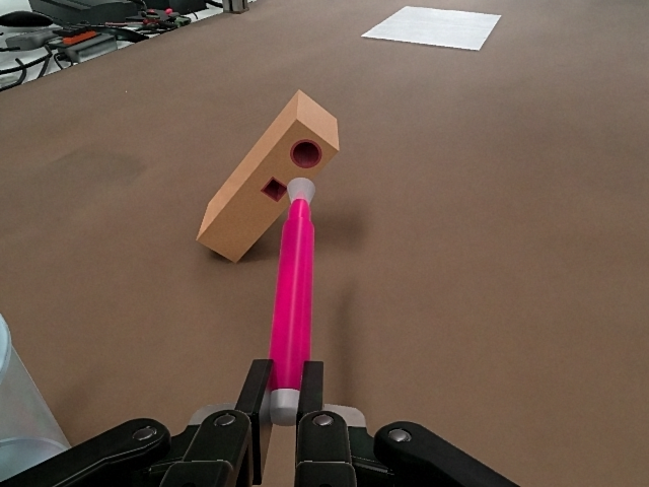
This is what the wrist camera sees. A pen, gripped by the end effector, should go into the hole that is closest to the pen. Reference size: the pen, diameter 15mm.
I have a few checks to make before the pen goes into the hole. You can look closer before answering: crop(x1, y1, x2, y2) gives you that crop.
crop(210, 80, 390, 260)
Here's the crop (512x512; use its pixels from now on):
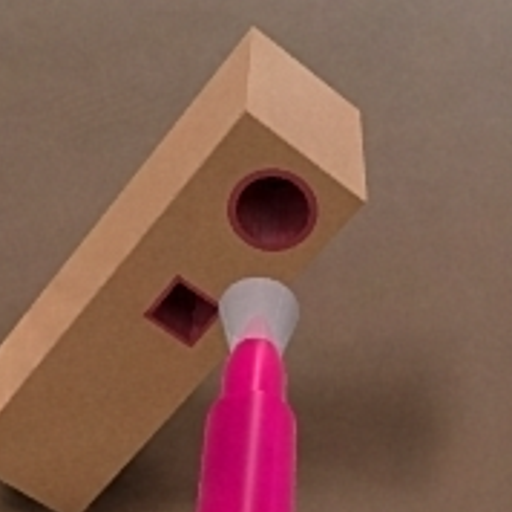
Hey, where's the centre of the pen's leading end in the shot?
(259, 305)
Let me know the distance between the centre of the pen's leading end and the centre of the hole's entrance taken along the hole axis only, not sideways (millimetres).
43.5 mm
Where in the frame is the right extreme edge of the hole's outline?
(309, 213)
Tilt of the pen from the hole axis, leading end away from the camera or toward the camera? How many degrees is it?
Toward, 4°
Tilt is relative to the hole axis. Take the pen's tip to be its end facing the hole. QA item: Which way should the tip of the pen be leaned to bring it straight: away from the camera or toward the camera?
The tip should be leaned 4° away from the camera.
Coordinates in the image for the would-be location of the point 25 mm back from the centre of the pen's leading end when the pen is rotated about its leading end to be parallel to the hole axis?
(255, 380)
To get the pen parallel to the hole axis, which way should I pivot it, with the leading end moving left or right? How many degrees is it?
0°
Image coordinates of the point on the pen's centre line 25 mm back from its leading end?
(253, 388)
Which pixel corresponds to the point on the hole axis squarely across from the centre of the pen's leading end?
(268, 317)
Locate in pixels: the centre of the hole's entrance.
(272, 210)
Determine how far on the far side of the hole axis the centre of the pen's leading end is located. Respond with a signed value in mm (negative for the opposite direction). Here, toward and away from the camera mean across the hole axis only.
-2.4
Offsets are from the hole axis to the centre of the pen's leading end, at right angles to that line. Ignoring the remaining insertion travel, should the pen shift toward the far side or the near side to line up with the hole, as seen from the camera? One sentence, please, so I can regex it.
It should shift toward the far side.
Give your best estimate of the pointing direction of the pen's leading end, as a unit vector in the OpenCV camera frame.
[0.00, -0.66, 0.75]
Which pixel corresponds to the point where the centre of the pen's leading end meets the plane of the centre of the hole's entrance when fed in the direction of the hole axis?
(265, 200)
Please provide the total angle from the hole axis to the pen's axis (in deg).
4°
